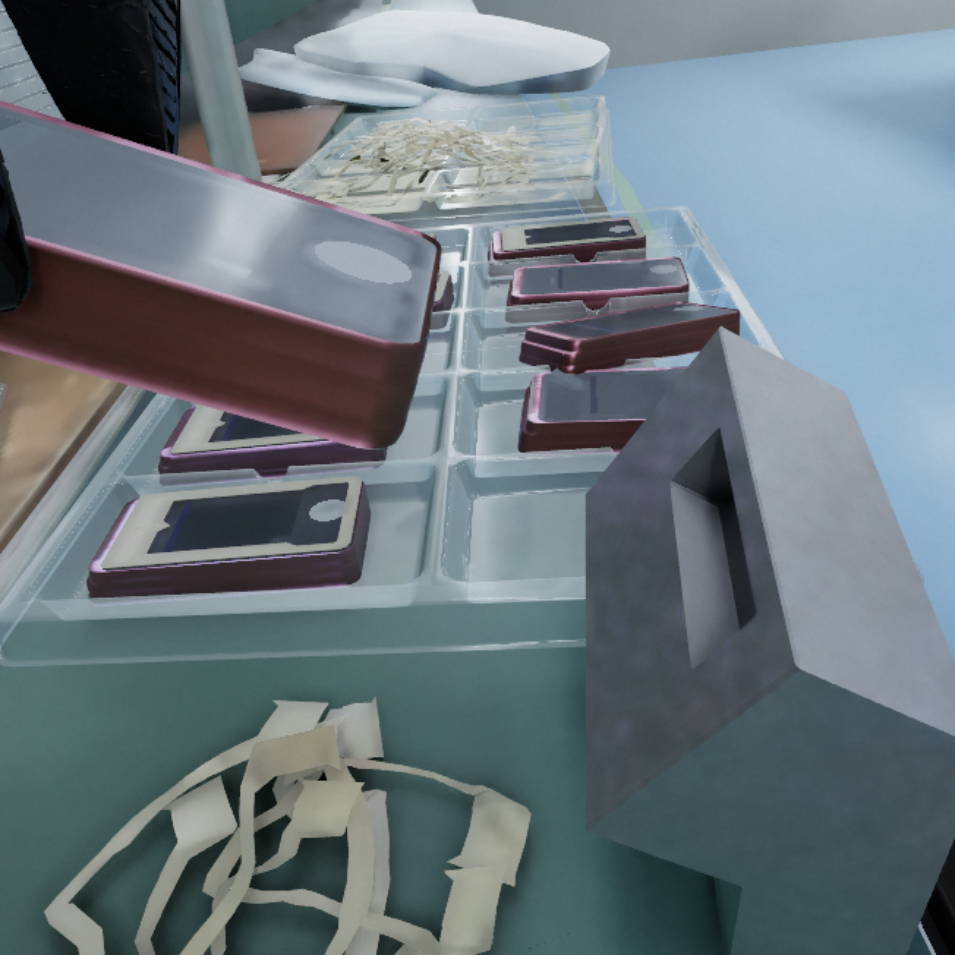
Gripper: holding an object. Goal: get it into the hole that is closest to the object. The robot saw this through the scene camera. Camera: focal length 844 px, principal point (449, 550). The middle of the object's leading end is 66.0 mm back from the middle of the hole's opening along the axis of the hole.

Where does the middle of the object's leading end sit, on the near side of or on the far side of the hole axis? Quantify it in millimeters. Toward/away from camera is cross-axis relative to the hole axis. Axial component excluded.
near side, 11.0 mm
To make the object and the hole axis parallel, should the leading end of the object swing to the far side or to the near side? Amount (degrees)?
far side, 3°
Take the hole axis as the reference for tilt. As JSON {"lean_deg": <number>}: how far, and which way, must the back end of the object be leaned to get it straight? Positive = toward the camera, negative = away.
{"lean_deg": 3}
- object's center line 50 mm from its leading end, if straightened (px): (116, 188)
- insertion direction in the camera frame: [0.90, 0.38, 0.22]
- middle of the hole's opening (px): (706, 538)
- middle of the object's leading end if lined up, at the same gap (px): (392, 393)
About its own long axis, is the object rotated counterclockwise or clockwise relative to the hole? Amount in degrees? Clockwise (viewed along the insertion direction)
counterclockwise, 9°
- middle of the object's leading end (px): (424, 336)
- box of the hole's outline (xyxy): [669, 425, 757, 671]
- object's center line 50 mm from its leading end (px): (108, 243)
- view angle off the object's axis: 88°
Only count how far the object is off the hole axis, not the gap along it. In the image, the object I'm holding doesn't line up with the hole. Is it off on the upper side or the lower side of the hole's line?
upper
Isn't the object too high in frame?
Yes
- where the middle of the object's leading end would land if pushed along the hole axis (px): (761, 498)
